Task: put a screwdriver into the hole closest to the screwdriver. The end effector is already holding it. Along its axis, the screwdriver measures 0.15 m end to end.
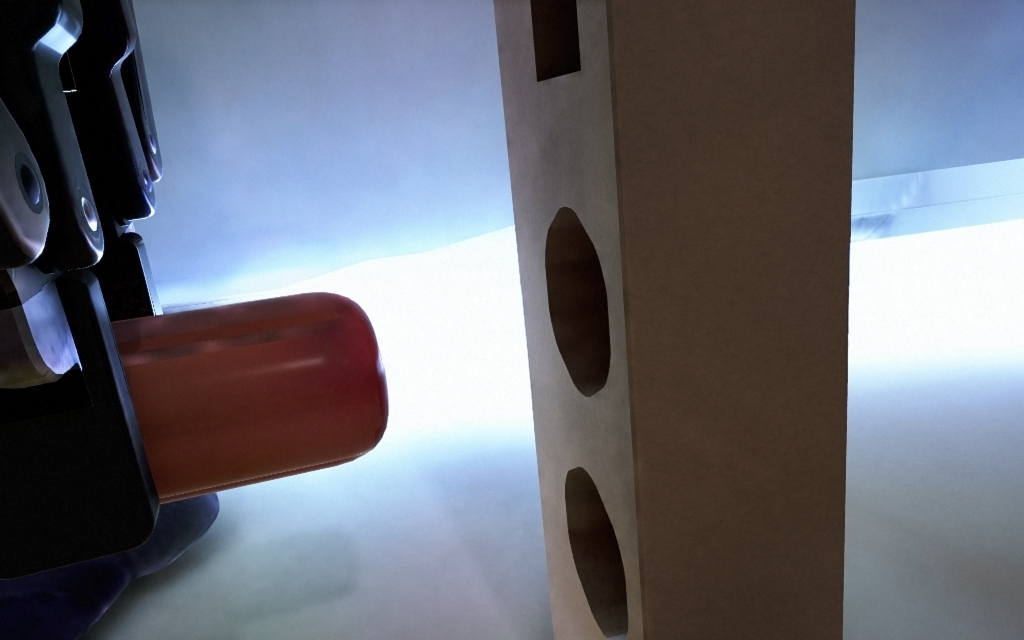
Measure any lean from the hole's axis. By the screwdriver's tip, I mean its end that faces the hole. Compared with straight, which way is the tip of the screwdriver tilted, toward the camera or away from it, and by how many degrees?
Away from the camera, 3°
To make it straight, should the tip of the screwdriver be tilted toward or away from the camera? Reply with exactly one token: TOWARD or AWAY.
TOWARD
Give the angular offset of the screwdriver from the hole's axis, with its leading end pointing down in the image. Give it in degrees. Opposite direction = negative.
-1
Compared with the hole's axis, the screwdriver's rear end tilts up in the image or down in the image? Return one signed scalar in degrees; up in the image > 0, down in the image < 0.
-1
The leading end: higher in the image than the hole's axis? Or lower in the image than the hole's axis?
Lower
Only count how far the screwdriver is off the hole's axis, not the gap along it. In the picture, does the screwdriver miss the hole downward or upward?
It misses downward in the picture.
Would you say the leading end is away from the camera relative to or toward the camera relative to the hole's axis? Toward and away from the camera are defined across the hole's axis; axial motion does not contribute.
Away
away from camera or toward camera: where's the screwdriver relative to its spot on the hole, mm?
away from camera, 1.8 mm
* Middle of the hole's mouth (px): (574, 303)
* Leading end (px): (384, 368)
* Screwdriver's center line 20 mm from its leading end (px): (261, 390)
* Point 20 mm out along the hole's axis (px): (464, 320)
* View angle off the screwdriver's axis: 84°
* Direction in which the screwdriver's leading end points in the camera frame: [0.95, -0.17, 0.28]
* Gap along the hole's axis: 34.4 mm
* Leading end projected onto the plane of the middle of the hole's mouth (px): (576, 335)
